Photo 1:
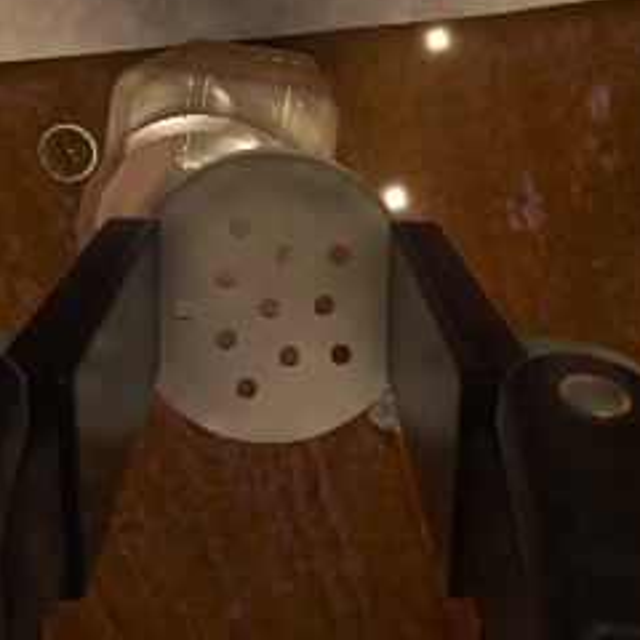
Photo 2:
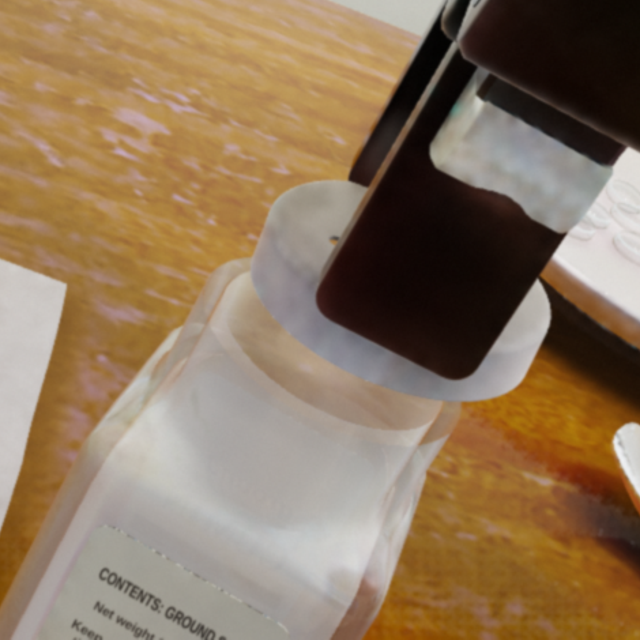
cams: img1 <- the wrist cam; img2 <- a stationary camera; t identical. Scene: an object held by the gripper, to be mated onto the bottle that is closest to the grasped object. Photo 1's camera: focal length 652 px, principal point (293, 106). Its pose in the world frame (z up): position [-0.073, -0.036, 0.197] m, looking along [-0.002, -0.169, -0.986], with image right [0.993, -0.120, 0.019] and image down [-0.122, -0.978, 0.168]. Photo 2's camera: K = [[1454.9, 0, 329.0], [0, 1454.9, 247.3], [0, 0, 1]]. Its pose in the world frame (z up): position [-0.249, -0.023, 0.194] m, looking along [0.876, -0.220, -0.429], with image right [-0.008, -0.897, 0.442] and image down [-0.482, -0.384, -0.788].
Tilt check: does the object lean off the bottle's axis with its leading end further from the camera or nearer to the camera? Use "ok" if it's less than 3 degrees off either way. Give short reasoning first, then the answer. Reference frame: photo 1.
If it were straight, the object would be seen about 25° from end-on
It's seen about 18° from end-on
Its rear end leans 25 - 18 = 7° nearer to the camera, so its leading end points further from the camera
So: Further
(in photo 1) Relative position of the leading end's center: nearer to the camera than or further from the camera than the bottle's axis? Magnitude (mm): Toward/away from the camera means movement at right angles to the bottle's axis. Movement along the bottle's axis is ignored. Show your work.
Photo 1: leading end at (272, 281), bottle at (201, 236)
Photo 2: leading end at (390, 309), bottle at (334, 345)
Let g be the gap along the axis, d the offset away from photo 1's camera, and s the offset to the right in photo 1
s ≈ 11.6 mm
In photo 1 it looks 3.1 mm out along the axis: 0.37 g + 0.92 d - 0.14 s = 3.1
In photo 2 it looks 8.1 mm out along the axis: 0.88 g + 0.48 s = 8.1
Solving: g = 2.9 mm, d = 4.0 mm
So: Further, 4.0 mm
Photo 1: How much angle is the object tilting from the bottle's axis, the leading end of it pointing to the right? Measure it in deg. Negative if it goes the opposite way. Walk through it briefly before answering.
Leading end at (272, 281)
10 mm back along its center line: (271, 304)
If it were straight, that would be at (271, 313)
The difference has a component of 1.7 px to the left
At about 7.47 px/mm, that's 1.7 / 7.47 = 0.2 mm
Its rear end leans asin(0.2 / 10) = 1° that way, so its leading end points to the right
So: 1
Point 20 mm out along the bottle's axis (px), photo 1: (181, 296)
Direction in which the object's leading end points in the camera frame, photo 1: [-0.02, -0.05, 1.00]
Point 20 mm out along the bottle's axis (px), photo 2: (406, 223)
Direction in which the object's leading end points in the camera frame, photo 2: [-0.33, 0.83, 0.44]
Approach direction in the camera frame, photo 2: [-0.44, 0.79, 0.43]
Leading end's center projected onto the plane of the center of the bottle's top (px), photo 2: (380, 326)
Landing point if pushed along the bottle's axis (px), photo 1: (272, 272)
